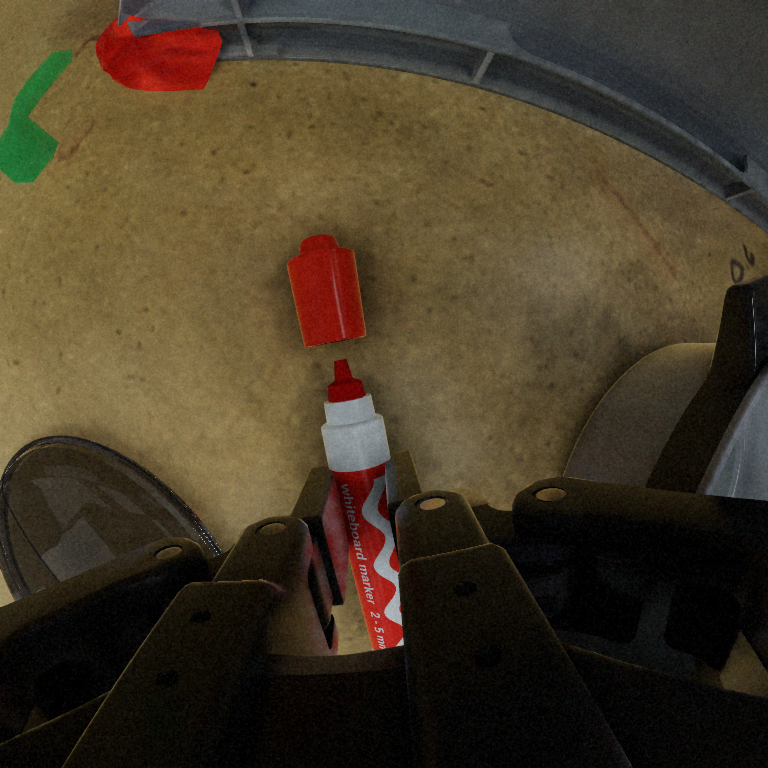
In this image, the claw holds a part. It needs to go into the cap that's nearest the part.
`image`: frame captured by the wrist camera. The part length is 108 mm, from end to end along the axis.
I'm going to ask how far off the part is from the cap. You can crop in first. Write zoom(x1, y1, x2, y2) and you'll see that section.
zoom(260, 310, 440, 490)
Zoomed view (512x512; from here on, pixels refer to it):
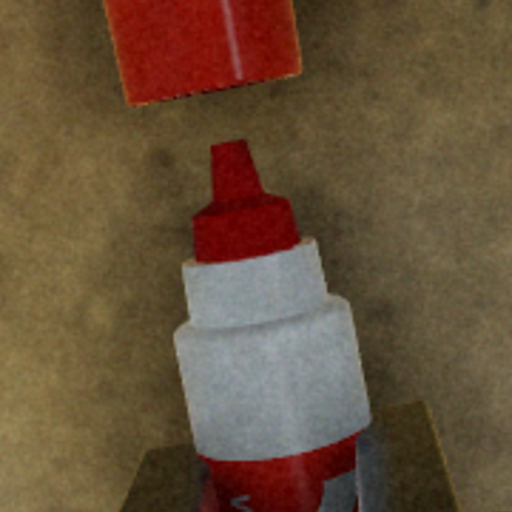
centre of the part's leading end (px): x=228, y=142
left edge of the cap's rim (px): x=143, y=104
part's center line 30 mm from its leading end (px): x=289, y=460
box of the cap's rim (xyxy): [144, 76, 287, 104]

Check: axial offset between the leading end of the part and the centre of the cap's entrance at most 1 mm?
no
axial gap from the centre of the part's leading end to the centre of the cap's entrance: 5 mm
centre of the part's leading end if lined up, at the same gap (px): x=225, y=141
